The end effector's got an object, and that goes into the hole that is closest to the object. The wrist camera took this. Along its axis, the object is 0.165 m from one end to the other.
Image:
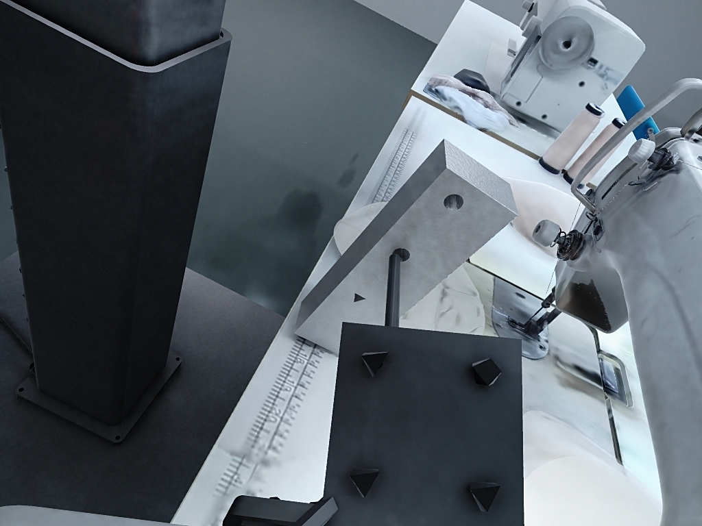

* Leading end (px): (394, 258)
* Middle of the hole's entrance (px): (401, 255)
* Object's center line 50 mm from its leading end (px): (392, 306)
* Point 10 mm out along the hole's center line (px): (400, 265)
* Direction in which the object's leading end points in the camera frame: [0.10, -0.50, 0.86]
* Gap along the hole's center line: 3.4 mm
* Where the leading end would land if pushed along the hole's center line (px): (394, 255)
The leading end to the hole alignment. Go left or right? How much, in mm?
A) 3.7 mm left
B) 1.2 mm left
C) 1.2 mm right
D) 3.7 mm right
D
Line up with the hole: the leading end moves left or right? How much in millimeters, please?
Right, 3.7 mm
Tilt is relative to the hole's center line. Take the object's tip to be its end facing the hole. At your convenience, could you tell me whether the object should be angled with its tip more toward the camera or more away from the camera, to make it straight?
Toward
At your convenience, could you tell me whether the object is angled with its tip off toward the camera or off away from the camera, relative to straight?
Away
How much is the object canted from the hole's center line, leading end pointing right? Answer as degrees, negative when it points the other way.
-1
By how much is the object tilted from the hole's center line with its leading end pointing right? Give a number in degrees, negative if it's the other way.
-1
